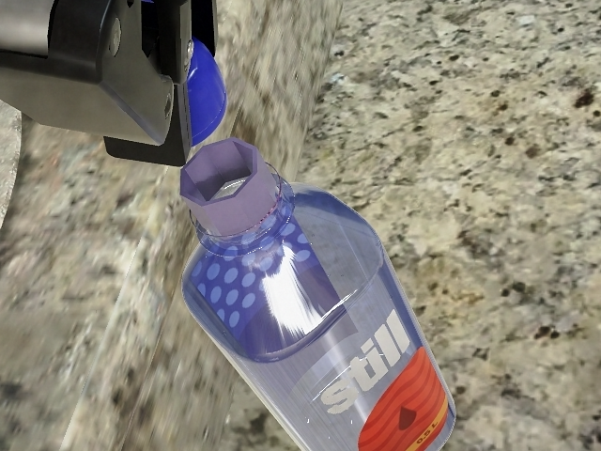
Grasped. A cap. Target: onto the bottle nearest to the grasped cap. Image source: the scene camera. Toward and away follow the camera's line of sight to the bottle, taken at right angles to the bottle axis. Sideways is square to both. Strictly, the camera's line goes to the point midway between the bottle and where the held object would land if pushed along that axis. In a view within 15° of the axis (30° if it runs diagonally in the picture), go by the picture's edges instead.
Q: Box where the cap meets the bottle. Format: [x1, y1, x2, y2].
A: [100, 30, 330, 260]
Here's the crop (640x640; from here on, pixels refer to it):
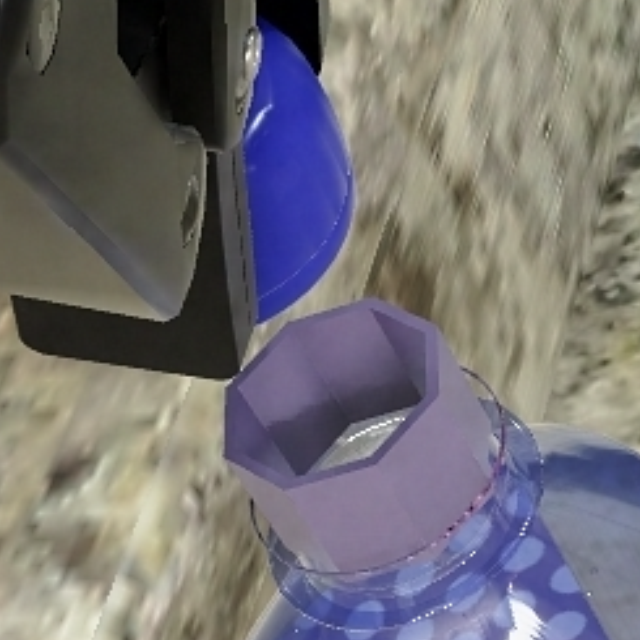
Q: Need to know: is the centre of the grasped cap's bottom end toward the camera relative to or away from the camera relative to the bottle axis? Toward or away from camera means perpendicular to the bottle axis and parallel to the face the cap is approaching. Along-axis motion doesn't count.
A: away
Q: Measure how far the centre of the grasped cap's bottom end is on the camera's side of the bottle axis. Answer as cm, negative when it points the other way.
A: -0.7
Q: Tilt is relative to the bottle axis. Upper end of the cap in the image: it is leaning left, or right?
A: right
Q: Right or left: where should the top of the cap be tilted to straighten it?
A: left
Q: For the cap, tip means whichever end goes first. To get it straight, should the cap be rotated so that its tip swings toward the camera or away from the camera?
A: Toward the camera
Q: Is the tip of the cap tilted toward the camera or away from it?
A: away
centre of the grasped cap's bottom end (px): [211, 225]
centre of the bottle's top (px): [330, 390]
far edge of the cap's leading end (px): [154, 130]
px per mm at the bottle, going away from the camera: 6.3
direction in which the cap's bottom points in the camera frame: [0.18, 0.50, 0.84]
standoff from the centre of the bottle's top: 2.1 cm
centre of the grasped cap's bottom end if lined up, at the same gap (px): [246, 256]
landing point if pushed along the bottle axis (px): [296, 359]
